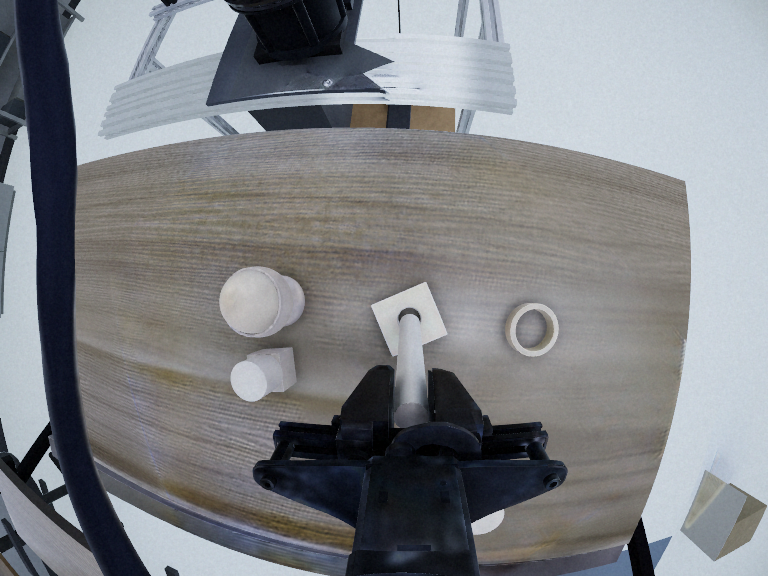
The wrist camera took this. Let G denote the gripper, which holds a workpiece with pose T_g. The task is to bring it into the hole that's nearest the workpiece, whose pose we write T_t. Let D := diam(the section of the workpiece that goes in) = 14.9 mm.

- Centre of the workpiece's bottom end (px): (409, 323)
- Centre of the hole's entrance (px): (409, 319)
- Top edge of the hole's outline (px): (409, 307)
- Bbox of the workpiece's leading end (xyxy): [399, 313, 419, 332]
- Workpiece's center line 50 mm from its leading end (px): (411, 350)

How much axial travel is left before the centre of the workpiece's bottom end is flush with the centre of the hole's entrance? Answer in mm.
Can't tell exactly from nearly end-on: probably 0 to 20 mm. A side view would help.
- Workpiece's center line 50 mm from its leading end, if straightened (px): (408, 330)
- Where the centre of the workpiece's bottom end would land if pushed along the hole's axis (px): (409, 322)

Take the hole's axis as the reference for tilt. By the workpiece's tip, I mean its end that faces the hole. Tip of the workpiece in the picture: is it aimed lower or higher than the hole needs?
higher

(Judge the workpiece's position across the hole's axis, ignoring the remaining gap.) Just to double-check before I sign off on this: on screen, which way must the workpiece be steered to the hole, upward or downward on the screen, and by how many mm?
Upward, 2.9 mm

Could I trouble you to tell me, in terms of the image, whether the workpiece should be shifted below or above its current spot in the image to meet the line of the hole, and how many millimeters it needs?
Above, 2.9 mm

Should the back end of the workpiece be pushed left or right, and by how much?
Left, 1.9°

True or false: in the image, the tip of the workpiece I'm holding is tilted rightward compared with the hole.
False
